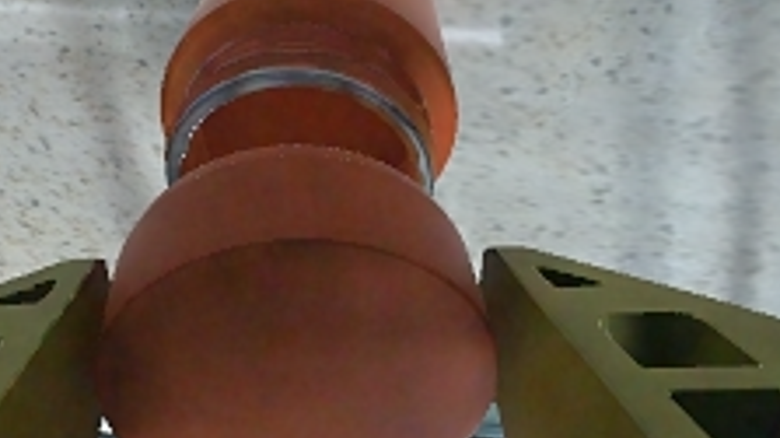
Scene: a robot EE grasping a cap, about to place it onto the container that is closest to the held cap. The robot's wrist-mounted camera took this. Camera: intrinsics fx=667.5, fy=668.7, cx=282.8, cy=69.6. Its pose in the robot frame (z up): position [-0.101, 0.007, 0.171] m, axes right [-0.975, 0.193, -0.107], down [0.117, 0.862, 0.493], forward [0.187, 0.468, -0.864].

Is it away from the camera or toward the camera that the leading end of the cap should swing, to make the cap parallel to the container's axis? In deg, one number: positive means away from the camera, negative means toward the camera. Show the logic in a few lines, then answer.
Leading end at [292, 283]
10 mm back along its center line: [295, 339]
If it were straight, that would be at [285, 340]
The difference has a component of 2.0 px toward the camera
At about 4.93 px/mm, that's 2.0 / 4.93 = 0.4 mm
Its back end leans asin(0.4 / 10) = 2° that way, so its leading end points away from the camera
Answer: -2
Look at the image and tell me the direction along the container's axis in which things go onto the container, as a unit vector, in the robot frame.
[0.00, 0.00, -1.00]
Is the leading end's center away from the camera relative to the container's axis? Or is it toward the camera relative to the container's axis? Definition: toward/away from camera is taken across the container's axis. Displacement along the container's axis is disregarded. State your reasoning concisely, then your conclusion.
Leading end at [292, 283], container at [296, 189]
Gap along the axis ≈ 9.2 mm
Pushed straight on, it lands at [298, 239]
Its miss has a component of 49.6 px away from the camera
Scale that way ≈ 4.86 px/mm
Offset = 49.6 / 4.86 = 10.2 mm
Answer: away
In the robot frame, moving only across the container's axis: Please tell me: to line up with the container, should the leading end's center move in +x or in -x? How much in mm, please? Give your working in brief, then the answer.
Move right ≈ -1.2 mm, along [-0.96, 0.28, 0.00]
Move away from the camera ≈ -10.2 mm, along [0.28, 0.96, 0.00]
x: -1.2 × -0.96 + -10.2 × 0.28 = -1.7 mm
Answer: -x, 1.7 mm
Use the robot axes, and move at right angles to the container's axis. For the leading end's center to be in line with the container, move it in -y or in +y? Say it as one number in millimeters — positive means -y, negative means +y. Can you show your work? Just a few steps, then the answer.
Move right ≈ -1.2 mm, along [-0.96, 0.28, 0.00]
Move away from the camera ≈ -10.2 mm, along [0.28, 0.96, 0.00]
y: -1.2 × 0.28 + -10.2 × 0.96 = -10.1 mm
Answer: 10.1
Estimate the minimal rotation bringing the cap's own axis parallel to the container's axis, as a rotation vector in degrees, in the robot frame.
[0, 7, 0]
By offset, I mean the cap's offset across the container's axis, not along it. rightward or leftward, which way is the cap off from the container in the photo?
rightward
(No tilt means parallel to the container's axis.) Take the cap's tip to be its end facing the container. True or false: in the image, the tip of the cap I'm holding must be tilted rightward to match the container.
True
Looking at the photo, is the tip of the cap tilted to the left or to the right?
To the left.
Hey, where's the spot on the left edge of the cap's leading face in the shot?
[123, 274]
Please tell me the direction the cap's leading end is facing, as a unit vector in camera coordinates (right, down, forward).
[-0.02, -0.47, 0.88]
